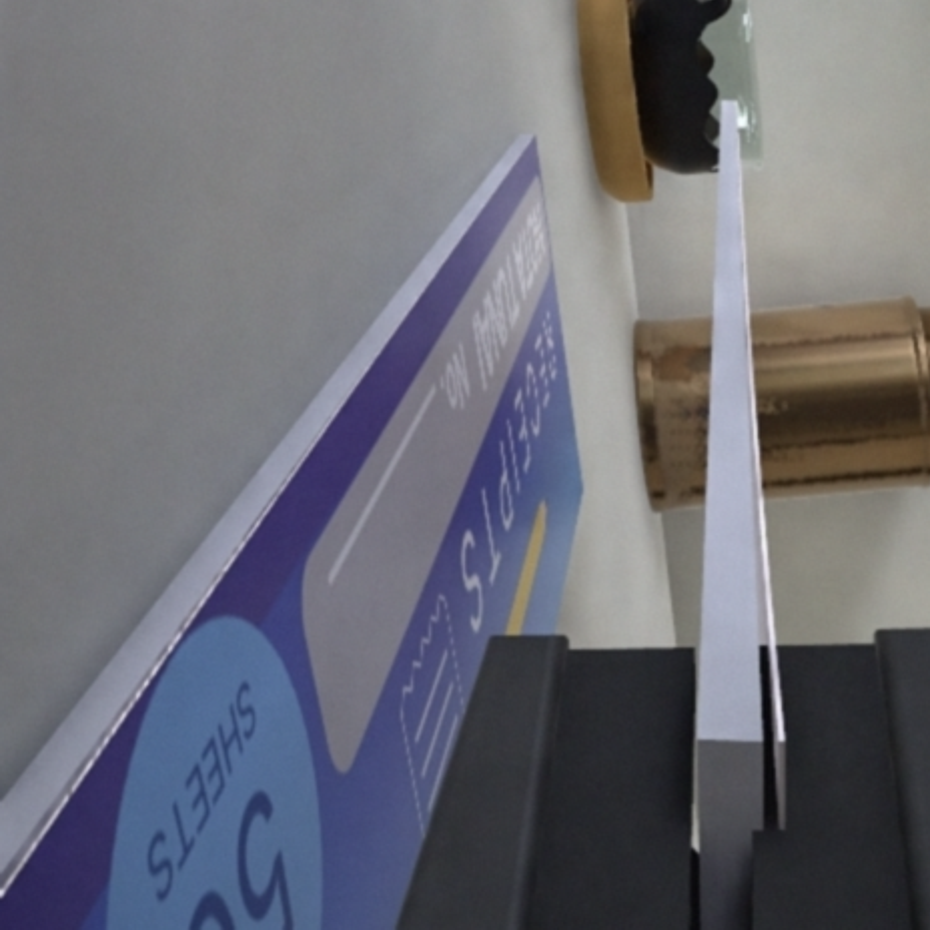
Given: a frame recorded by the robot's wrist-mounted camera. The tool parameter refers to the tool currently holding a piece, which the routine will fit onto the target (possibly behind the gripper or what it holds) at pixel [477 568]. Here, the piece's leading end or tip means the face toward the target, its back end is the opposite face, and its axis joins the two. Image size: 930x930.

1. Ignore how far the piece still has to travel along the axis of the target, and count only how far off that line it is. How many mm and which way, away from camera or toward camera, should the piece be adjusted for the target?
5.8 mm away from the camera.
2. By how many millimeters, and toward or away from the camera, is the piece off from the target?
5.8 mm toward the camera.
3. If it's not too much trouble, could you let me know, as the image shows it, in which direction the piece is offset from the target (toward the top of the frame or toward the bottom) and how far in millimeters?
Toward the top of the frame, 5.6 mm
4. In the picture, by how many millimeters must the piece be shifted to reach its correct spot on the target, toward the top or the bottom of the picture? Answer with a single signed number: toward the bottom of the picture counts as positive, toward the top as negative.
+5.6 mm
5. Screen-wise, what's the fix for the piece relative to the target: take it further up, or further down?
Take it further down on the screen.
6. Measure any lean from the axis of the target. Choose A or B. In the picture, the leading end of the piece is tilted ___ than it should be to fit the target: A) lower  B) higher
B
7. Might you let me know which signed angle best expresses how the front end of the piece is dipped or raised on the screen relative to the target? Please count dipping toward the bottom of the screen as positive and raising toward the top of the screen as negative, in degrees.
-5°
